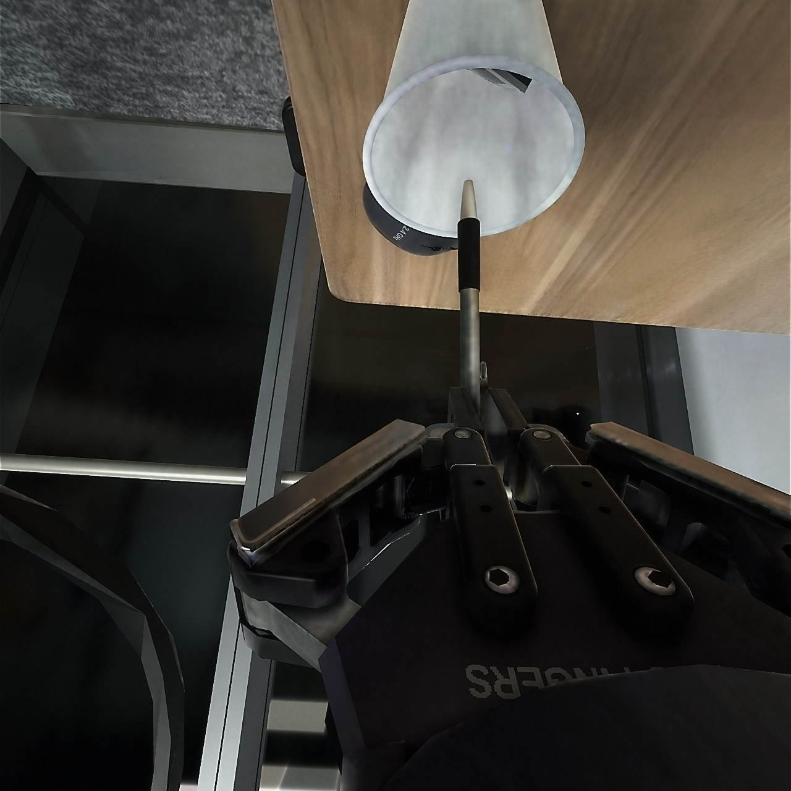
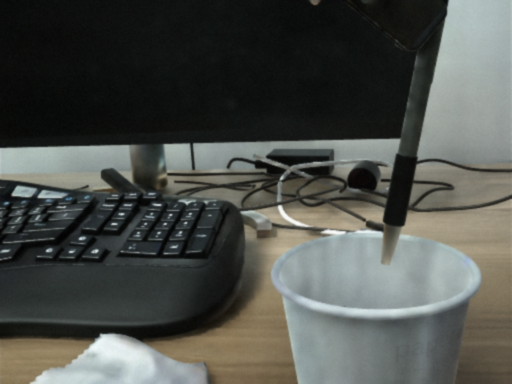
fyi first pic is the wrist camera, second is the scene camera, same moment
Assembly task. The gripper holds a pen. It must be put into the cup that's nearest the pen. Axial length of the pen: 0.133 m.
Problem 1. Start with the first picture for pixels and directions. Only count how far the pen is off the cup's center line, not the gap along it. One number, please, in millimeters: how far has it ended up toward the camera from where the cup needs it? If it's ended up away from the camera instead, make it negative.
-5.5 mm
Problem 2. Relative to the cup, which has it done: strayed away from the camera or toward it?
away
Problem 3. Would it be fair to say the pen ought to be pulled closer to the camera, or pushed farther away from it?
pulled
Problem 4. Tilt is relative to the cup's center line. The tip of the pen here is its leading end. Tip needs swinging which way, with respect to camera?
Away from the camera.
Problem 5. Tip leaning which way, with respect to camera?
Toward the camera.
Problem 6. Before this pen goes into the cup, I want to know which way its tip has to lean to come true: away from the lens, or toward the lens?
Away from the lens
